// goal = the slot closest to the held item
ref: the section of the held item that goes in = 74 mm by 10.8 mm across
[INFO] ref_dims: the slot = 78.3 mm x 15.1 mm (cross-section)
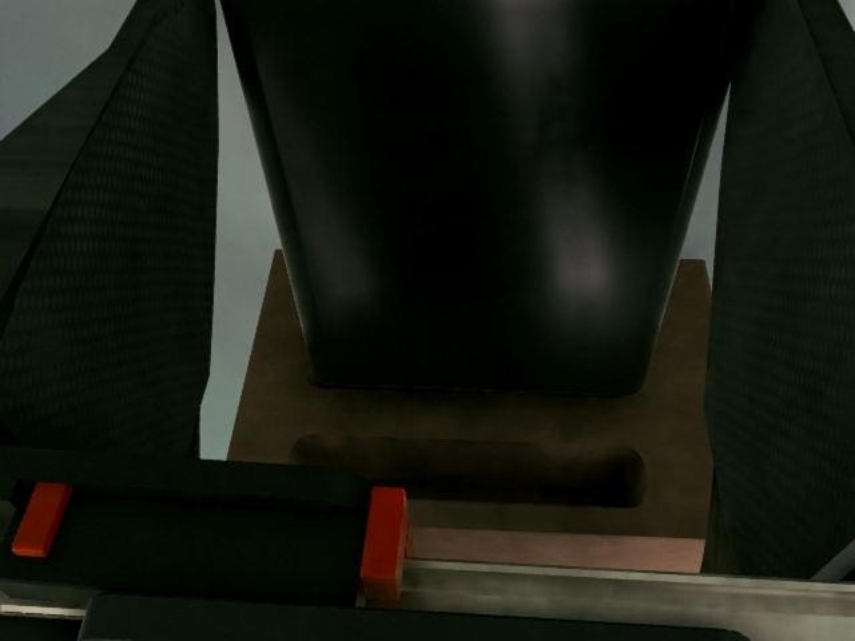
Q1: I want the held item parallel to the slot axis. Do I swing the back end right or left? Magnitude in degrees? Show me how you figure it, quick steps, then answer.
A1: Leading end at [476, 377]
50 mm back along its center line: [478, 219]
If it were straight, that would be at [482, 219]
The difference has a component of 4.3 px left
At about 5.52 px/mm, that's 4.3 / 5.52 = 0.8 mm
Its back end leans asin(0.8 / 50) = 1° that way, so its leading end points right
=> Right, 1°
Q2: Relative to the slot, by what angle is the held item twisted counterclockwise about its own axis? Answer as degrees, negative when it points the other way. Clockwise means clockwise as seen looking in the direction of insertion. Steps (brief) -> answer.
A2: Across its leading end, its midline runs from [319, 371] to [636, 383]
Matched to the slot, that would run from [319, 374] to [636, 381]
So it's rolled about 1° clockwise
=> -1
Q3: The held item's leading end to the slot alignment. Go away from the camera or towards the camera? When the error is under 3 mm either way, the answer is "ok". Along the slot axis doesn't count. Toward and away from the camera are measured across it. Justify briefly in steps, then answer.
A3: Leading end at [476, 377], slot at [468, 366]
Gap along the axis ≈ 6.2 mm
Pushed straight in, it lands at [475, 392]
Its miss has a component of 25.9 px towards the camera
Scale that way ≈ 3.47 px/mm
Offset = 25.9 / 3.47 = 7.5 mm
=> Away
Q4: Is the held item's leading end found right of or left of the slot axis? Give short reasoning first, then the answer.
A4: Leading end at [476, 377], slot at [468, 366]
Gap along the axis ≈ 6.2 mm
Pushed straight in, it lands at [475, 392]
Its miss has a component of 8.2 px right
Scale that way ≈ 4.24 px/mm
Offset = 8.2 / 4.24 = 1.9 mm
=> Right
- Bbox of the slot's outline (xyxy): [301, 337, 636, 398]
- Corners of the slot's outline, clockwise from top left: [310, 337], [630, 346], [636, 398], [301, 387]
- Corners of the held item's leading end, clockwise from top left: [322, 356], [635, 367], [638, 400], [316, 387]
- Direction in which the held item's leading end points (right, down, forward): [0.04, 0.63, 0.78]
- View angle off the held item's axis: 35°
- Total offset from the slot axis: 7.7 mm
